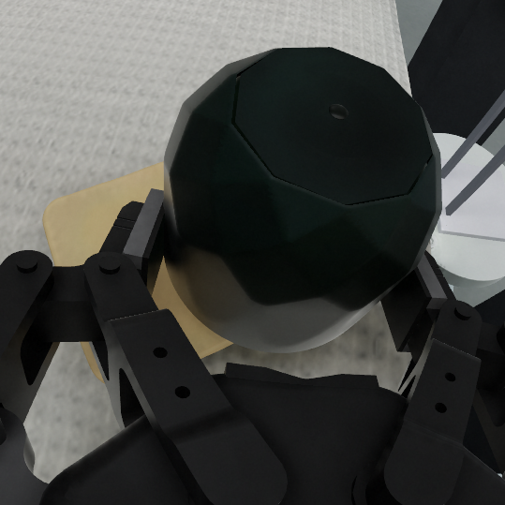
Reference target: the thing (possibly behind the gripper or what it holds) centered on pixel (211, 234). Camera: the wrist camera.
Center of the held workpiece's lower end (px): (276, 242)
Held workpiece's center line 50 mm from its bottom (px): (316, 155)
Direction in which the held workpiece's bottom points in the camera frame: [-0.18, 0.60, 0.78]
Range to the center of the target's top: 15.7 cm
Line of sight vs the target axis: 25°
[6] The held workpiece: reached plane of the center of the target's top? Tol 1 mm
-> No
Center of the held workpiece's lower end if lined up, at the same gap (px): (213, 221)
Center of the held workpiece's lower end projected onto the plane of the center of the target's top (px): (271, 253)
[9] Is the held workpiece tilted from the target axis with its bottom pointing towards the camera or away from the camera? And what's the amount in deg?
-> Towards, 1°
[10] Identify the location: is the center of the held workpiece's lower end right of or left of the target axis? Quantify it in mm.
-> Right, 22.4 mm
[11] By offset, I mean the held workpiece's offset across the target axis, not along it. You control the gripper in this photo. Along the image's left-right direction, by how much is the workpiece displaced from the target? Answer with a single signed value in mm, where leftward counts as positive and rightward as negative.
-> -22.4 mm
